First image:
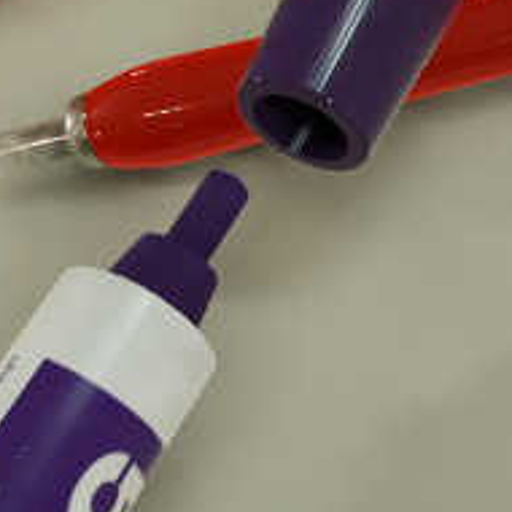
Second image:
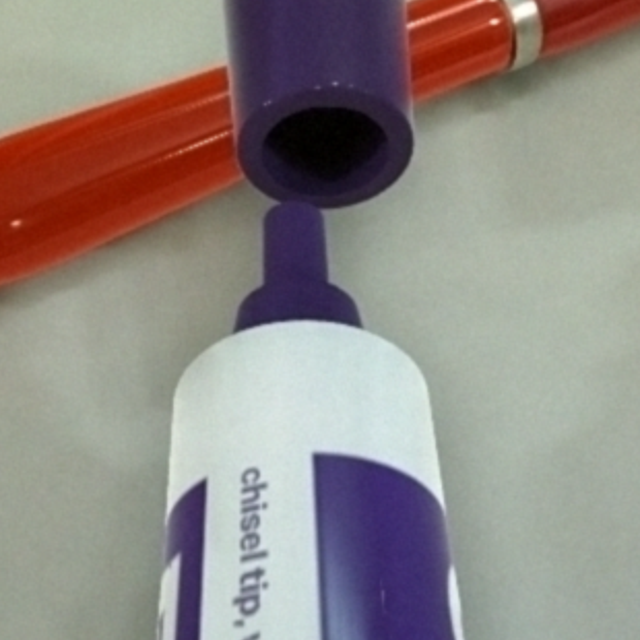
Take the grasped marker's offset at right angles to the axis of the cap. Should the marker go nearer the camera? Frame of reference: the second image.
No
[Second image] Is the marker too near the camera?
Yes
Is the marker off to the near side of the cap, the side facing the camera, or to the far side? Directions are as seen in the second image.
near
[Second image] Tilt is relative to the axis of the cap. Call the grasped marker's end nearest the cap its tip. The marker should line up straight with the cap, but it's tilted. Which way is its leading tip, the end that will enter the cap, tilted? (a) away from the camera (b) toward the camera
a
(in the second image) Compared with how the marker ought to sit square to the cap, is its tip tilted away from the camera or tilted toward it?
Away from the camera
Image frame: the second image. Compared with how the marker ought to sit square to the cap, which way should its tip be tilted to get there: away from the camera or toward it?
Toward it
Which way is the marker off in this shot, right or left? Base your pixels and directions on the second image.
It's off to the left.
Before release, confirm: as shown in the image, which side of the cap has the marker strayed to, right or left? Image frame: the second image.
Left
